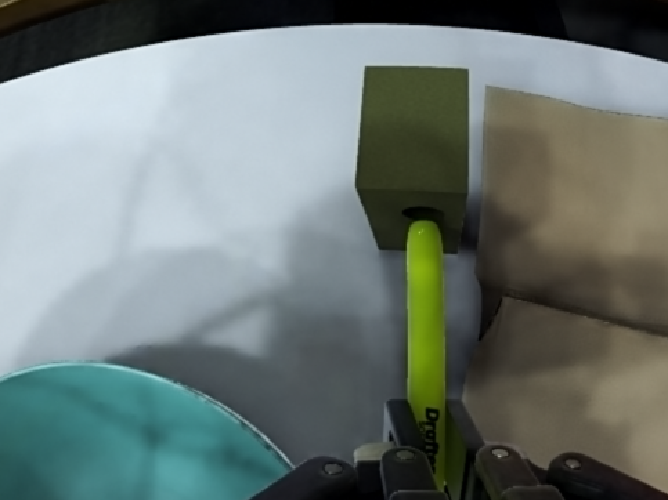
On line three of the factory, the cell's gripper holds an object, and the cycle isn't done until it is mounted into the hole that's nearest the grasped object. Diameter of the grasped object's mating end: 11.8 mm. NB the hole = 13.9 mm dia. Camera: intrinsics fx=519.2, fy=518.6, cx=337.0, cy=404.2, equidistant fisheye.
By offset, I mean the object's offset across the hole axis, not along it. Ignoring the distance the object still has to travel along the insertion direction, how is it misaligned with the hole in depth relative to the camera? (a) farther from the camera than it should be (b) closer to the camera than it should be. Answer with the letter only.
a
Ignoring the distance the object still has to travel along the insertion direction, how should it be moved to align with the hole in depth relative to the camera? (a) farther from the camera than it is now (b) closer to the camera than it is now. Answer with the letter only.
b
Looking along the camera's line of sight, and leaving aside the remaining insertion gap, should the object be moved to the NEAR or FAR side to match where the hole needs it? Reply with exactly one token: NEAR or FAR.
NEAR
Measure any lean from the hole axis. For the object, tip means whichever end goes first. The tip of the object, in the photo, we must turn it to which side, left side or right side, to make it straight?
right
